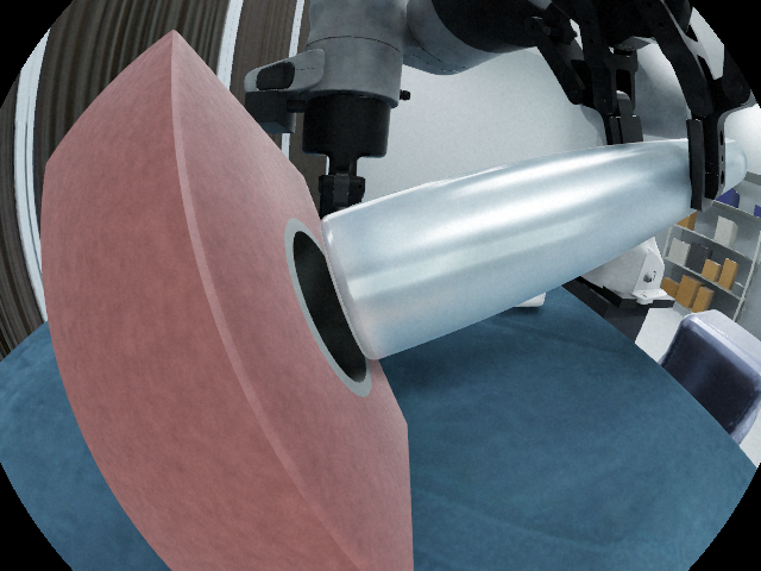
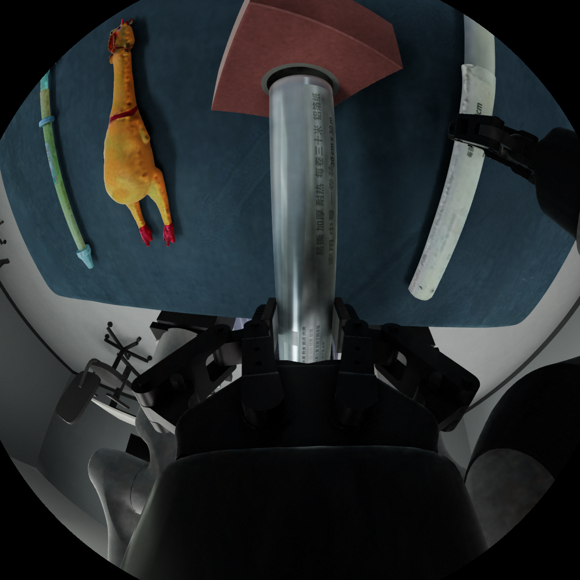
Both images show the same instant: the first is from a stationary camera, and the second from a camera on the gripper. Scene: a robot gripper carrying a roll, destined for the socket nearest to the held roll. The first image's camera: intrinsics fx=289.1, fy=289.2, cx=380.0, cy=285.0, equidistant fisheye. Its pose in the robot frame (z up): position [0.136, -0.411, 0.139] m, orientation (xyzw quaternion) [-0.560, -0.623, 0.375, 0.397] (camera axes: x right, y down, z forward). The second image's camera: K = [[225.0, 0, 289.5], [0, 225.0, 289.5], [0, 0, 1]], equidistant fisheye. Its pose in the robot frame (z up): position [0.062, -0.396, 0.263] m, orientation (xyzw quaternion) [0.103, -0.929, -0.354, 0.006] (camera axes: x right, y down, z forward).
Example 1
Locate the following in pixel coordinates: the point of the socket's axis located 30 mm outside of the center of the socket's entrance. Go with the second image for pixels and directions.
x=298, y=123
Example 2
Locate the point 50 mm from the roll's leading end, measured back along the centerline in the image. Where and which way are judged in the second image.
x=303, y=159
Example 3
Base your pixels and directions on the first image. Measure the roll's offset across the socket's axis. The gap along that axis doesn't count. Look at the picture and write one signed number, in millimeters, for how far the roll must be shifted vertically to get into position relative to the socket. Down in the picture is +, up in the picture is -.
+2.5 mm
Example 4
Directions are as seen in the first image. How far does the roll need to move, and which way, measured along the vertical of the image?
2.5 mm toward the bottom
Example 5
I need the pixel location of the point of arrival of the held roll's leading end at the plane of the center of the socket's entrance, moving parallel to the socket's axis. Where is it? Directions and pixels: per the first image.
x=328, y=296
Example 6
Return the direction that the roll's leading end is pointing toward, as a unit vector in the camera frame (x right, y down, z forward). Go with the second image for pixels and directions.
[-0.02, -0.94, -0.35]
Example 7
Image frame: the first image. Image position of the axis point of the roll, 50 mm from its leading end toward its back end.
x=512, y=232
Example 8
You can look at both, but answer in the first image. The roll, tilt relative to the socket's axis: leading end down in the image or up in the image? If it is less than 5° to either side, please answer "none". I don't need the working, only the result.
none
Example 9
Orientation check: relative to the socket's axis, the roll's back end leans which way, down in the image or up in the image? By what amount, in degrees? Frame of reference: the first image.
Down, 4°
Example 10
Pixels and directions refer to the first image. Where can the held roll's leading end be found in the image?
x=342, y=290
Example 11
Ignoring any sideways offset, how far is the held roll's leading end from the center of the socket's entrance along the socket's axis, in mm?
3.9 mm
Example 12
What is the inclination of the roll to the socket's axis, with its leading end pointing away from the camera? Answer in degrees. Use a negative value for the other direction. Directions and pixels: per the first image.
-6
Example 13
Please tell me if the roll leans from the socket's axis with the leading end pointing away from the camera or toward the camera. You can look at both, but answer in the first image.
Toward
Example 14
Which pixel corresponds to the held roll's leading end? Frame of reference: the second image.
x=300, y=88
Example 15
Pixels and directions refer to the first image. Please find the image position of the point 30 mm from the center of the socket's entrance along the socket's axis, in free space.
x=440, y=259
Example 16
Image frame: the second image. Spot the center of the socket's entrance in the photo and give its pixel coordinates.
x=300, y=86
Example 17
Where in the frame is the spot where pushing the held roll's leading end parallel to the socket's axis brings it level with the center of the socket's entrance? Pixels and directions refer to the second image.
x=300, y=83
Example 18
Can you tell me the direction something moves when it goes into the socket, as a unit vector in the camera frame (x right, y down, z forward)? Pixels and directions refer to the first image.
[-0.92, 0.39, 0.05]
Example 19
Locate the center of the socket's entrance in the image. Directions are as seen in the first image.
x=333, y=305
